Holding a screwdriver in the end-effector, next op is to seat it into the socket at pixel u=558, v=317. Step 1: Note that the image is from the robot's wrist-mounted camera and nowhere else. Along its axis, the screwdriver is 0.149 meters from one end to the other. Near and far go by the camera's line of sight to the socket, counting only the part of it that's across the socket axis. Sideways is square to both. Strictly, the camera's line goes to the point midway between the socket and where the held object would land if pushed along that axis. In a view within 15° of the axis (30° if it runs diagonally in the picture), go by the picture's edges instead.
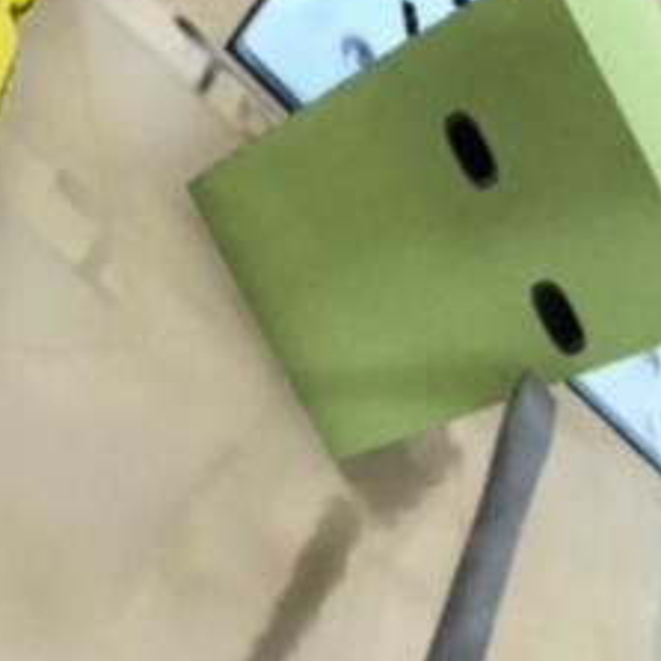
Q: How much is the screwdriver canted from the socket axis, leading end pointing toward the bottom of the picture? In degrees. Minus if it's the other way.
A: -17
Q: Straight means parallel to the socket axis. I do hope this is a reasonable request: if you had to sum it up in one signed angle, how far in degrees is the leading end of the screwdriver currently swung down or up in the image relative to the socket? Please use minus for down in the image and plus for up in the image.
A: +17°
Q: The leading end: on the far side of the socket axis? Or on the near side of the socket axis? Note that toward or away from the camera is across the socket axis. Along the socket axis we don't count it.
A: far side
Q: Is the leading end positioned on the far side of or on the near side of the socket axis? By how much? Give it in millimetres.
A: far side, 8.4 mm
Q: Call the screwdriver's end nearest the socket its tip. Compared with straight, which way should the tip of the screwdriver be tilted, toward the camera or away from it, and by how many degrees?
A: Toward the camera, 4°
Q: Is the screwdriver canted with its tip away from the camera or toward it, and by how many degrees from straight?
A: Tip away from the camera, 4°
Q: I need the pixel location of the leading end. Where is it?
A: (541, 384)
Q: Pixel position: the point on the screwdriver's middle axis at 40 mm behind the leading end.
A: (477, 586)
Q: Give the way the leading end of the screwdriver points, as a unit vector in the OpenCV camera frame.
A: [0.16, -0.47, 0.87]
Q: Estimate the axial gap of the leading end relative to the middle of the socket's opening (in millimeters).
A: 2.3 mm
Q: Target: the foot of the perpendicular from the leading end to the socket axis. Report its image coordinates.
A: (551, 324)
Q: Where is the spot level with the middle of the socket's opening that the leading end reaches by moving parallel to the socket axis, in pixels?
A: (548, 378)
